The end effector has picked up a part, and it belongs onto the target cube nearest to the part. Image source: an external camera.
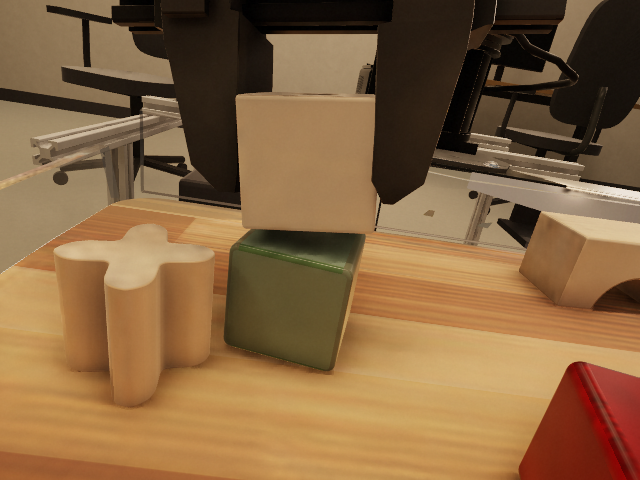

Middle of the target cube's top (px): (305,235)
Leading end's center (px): (312,213)
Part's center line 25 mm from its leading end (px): (314,112)
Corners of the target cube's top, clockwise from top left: (229,243), (270,208), (366,228), (353,272)
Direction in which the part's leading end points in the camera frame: [-0.02, 0.93, 0.36]
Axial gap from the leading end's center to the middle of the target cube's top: 5.1 mm
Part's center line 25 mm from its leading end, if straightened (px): (328,114)
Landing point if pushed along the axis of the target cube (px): (310,231)

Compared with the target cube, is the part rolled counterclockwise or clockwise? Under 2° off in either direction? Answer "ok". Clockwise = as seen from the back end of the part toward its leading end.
Counterclockwise

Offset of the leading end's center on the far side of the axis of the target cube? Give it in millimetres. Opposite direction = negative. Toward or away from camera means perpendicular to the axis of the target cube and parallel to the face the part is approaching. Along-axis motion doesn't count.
3.2

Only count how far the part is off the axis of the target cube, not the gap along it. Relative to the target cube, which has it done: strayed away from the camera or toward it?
away

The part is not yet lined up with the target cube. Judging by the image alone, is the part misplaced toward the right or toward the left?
Toward the right

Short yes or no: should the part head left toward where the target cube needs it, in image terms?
Yes

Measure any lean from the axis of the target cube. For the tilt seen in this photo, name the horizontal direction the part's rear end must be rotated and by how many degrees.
Right, 8°

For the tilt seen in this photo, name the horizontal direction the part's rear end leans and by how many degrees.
Left, 8°

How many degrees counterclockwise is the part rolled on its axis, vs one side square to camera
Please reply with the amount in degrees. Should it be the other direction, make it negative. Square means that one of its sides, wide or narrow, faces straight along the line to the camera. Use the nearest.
-5

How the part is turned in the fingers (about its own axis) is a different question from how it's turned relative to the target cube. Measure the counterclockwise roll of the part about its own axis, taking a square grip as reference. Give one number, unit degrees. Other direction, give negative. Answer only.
7

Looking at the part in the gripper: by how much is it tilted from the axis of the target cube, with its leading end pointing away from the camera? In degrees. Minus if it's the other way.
-1
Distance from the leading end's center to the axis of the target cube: 3.4 mm
